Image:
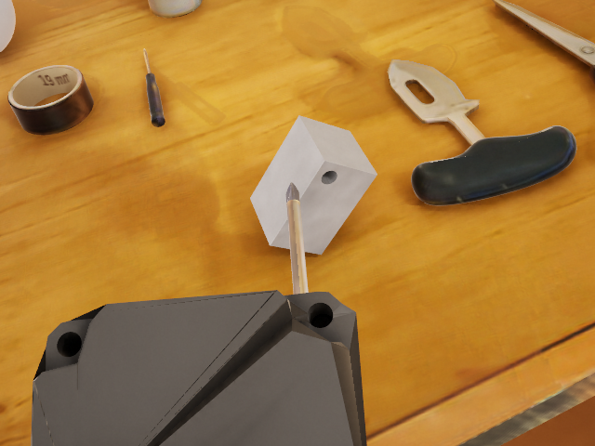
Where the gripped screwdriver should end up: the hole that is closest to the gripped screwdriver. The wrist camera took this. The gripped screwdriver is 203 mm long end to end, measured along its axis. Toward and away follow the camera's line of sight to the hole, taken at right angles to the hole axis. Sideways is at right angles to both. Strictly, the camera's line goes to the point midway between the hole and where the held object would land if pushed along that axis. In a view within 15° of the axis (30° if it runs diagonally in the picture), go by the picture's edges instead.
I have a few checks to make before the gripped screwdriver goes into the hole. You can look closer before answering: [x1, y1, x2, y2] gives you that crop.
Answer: [220, 100, 390, 270]
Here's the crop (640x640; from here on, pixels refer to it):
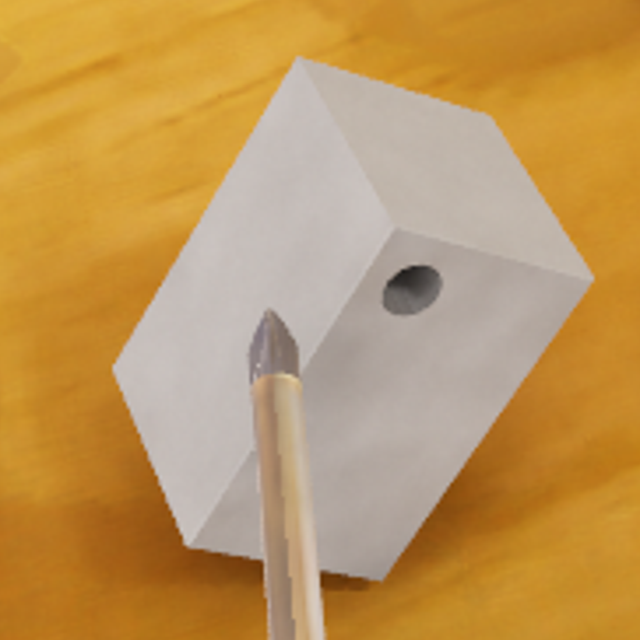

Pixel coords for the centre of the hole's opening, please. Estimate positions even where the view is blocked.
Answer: (412, 290)

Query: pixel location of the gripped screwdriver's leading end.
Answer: (269, 310)

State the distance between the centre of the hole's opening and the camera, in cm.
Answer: 26.3 cm

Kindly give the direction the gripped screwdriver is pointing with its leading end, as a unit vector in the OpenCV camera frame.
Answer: [-0.07, -0.80, 0.59]

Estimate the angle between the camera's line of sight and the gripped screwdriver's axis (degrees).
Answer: 50

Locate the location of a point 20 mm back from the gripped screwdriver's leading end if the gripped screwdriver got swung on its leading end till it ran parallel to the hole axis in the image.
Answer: (335, 443)

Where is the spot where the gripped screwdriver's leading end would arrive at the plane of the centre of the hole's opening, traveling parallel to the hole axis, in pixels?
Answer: (259, 289)

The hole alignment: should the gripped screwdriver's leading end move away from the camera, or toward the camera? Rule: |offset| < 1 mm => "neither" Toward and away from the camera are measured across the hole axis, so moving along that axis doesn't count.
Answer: Away

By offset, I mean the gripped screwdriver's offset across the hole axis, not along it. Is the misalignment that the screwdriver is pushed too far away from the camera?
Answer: No

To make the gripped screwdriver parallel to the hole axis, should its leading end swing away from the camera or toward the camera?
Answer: Away

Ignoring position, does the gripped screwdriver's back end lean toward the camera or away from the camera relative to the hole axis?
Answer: Away

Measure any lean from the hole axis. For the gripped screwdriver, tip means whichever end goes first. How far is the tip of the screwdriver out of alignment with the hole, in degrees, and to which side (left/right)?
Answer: 16 degrees, right

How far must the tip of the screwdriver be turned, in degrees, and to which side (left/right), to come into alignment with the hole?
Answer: 16 degrees, left

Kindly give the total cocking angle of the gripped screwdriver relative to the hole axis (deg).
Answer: 17
